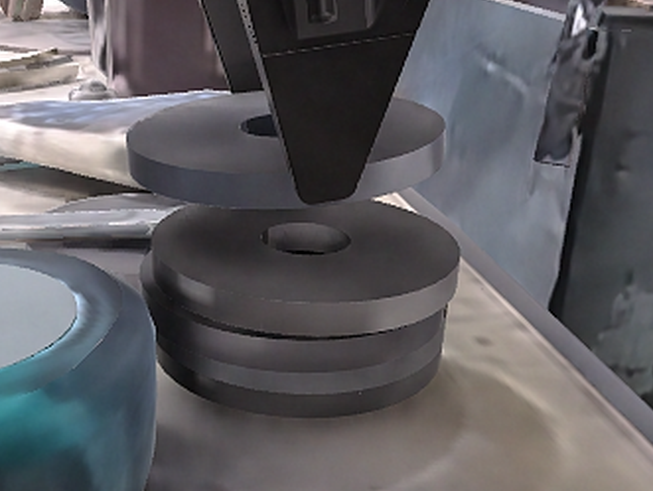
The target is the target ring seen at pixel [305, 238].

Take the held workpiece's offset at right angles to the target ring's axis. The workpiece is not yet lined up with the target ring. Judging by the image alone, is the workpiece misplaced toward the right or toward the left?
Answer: Toward the left

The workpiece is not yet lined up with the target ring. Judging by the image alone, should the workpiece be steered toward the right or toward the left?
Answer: Toward the right

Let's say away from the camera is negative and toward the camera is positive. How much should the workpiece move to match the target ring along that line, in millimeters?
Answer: +3.4 mm

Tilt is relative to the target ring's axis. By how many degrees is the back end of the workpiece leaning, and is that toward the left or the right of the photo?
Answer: 5°, toward the left.
